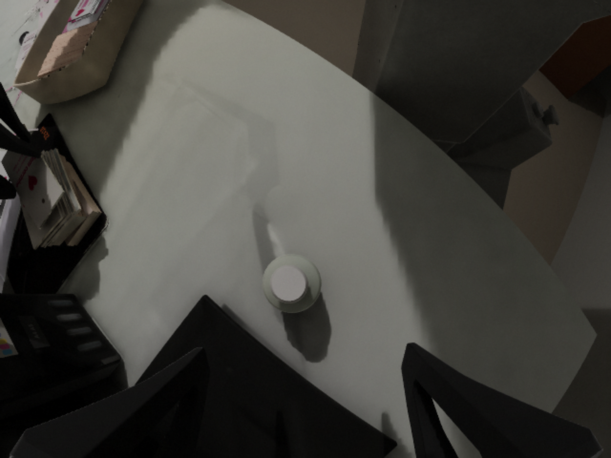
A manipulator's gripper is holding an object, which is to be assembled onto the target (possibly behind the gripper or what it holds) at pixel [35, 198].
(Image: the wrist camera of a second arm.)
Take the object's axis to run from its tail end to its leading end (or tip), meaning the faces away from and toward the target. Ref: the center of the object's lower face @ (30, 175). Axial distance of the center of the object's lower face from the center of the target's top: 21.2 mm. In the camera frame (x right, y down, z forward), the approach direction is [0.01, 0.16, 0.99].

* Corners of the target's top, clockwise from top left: (41, 150), (61, 217), (33, 249), (15, 181)
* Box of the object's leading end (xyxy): [3, 124, 65, 229]
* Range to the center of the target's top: 33.5 cm
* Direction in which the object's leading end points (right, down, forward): [-0.07, -0.17, 0.98]
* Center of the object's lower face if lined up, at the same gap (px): (20, 192)
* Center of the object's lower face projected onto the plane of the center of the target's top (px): (45, 182)
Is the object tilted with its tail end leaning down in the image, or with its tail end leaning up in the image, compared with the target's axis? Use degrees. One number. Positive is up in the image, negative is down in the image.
-17.0
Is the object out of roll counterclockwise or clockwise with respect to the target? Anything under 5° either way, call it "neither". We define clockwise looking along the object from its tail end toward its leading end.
neither
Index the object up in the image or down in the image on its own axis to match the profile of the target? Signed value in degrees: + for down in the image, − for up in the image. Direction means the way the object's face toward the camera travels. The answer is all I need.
3.4
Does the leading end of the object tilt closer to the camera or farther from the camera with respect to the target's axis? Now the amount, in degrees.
Farther, 9.7°
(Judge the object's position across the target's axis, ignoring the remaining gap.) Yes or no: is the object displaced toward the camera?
Yes
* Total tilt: 19.6°
